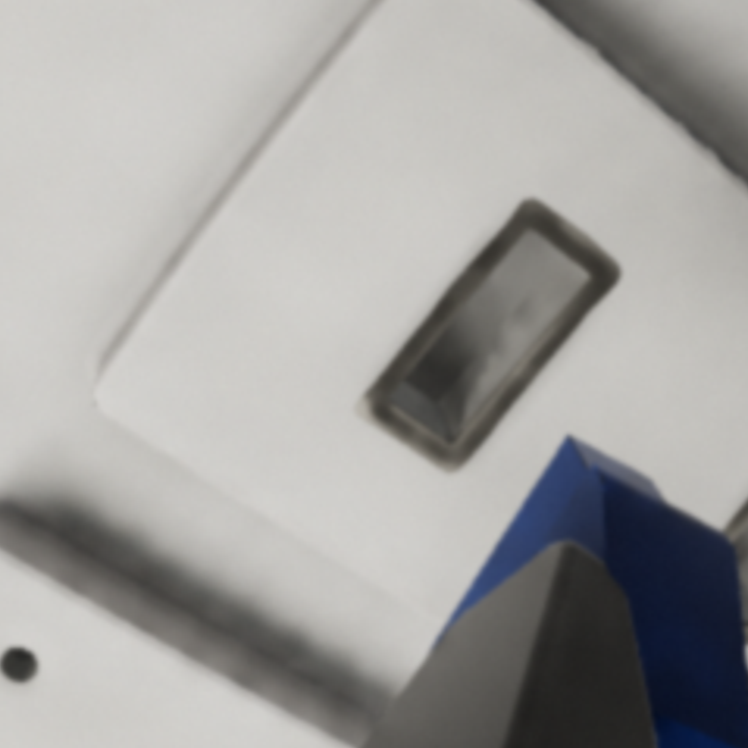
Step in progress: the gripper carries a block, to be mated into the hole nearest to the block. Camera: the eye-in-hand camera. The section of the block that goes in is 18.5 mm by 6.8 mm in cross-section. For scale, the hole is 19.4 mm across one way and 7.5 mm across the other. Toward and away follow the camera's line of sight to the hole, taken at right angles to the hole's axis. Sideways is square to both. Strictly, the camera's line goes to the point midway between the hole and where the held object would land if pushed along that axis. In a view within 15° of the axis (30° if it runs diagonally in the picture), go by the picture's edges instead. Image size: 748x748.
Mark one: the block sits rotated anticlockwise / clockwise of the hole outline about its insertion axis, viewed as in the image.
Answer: anticlockwise

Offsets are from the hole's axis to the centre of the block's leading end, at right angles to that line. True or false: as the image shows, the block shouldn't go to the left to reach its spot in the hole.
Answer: True

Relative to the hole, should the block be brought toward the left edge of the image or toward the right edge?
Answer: It should be brought toward the right edge.

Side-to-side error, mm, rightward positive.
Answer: -4.1 mm

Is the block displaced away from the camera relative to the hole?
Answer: Yes

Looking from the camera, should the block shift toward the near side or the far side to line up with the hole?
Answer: Near side
